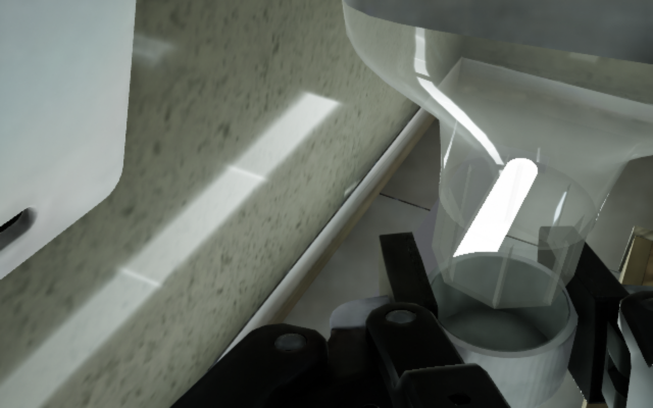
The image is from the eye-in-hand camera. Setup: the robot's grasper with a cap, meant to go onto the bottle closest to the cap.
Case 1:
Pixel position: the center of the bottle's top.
[501, 260]
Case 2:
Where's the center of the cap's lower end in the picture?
[498, 300]
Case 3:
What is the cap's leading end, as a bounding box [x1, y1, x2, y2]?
[419, 250, 578, 358]
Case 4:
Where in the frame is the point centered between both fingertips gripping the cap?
[473, 268]
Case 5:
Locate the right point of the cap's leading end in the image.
[579, 316]
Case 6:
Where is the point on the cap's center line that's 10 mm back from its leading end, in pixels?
[493, 336]
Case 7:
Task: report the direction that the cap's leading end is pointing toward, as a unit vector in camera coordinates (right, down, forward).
[-0.03, -0.81, -0.59]
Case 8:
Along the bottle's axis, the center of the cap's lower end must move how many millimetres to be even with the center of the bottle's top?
14 mm
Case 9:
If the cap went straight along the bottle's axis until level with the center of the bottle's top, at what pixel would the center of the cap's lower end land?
[512, 244]
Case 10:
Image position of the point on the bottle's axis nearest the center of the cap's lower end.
[487, 317]
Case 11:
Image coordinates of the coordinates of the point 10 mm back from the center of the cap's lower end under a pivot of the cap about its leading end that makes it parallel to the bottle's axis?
[489, 335]
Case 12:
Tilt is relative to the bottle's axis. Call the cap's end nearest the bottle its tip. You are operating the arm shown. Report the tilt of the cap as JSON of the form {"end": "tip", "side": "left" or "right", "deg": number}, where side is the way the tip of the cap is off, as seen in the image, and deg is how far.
{"end": "tip", "side": "left", "deg": 5}
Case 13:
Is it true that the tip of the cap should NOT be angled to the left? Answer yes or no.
yes
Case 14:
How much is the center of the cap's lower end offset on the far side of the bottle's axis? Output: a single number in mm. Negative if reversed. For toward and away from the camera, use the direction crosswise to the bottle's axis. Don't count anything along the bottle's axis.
5
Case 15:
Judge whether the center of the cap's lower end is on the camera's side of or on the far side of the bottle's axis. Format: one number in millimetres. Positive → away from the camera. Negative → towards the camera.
5
